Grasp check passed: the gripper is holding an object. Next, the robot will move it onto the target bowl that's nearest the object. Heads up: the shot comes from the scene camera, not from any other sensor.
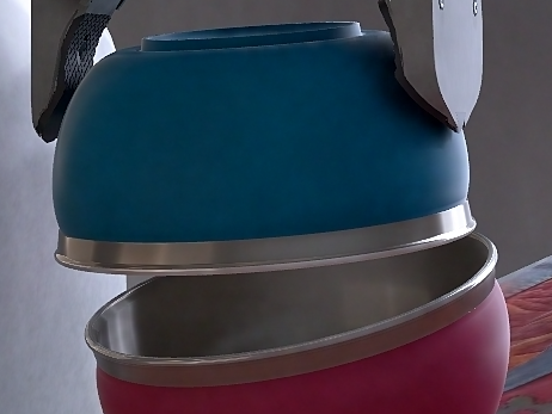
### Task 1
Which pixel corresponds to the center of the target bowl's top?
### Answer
(290, 286)
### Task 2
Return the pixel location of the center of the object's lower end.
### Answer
(266, 242)
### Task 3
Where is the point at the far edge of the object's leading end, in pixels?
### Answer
(259, 217)
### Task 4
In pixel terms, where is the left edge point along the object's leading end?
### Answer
(54, 259)
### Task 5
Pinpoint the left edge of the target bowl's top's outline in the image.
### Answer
(82, 329)
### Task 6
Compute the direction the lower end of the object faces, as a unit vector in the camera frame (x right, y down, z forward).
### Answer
[0.07, 0.99, 0.09]
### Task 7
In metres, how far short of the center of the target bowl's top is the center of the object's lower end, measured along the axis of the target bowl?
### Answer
0.0138 m
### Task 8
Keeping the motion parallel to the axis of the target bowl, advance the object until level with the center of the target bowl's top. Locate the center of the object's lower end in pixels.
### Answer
(275, 286)
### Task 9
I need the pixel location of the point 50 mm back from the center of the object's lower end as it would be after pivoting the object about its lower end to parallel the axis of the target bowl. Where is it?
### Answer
(232, 76)
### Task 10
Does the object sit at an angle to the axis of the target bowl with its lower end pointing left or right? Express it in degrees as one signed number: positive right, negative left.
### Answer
-7
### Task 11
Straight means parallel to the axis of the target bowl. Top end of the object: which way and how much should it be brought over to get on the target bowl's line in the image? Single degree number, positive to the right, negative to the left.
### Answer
-7°
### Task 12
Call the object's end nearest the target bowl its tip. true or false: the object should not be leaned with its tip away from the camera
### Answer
false
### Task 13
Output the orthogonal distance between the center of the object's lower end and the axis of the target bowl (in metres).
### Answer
0.0049 m
